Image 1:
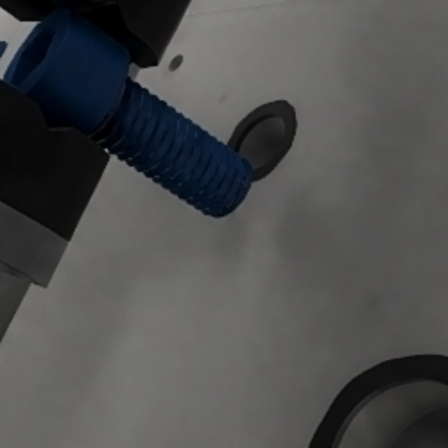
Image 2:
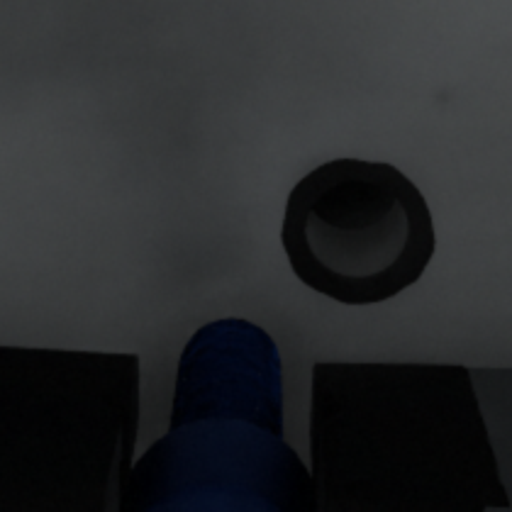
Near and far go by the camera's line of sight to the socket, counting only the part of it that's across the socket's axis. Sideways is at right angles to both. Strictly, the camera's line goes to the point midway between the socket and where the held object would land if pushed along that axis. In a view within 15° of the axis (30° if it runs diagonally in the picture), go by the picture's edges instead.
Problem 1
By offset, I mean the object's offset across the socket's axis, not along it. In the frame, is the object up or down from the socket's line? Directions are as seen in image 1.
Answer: It's down from the line in the frame.
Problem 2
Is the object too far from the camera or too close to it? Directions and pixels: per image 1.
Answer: Too close to the camera, by 11.0 mm.
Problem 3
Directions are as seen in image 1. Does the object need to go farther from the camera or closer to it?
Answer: Farther from the camera, by 11.0 mm.
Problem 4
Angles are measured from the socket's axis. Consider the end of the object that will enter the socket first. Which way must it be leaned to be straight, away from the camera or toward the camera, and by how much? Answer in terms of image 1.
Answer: Away from the camera, 5°
